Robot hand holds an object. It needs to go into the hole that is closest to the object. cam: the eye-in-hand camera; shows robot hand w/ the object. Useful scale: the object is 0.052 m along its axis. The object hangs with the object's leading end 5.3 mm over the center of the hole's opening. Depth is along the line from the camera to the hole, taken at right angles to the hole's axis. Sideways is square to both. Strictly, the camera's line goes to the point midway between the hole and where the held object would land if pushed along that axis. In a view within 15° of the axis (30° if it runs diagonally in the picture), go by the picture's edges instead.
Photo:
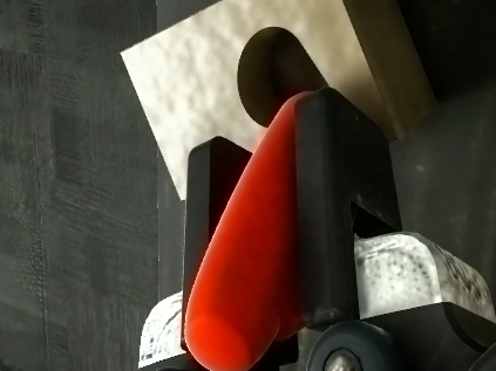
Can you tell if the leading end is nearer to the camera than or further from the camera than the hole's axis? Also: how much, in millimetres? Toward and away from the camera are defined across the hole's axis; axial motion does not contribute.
nearer, 5.8 mm
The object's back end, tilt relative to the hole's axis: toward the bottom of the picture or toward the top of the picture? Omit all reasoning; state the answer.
down
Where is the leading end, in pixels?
(321, 136)
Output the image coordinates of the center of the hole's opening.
(278, 81)
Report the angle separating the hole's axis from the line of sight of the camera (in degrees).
32°
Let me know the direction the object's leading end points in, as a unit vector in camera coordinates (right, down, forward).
[0.30, -0.49, 0.82]
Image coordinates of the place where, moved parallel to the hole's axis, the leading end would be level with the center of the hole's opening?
(332, 128)
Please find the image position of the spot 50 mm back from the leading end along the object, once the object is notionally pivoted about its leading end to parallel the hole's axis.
(159, 249)
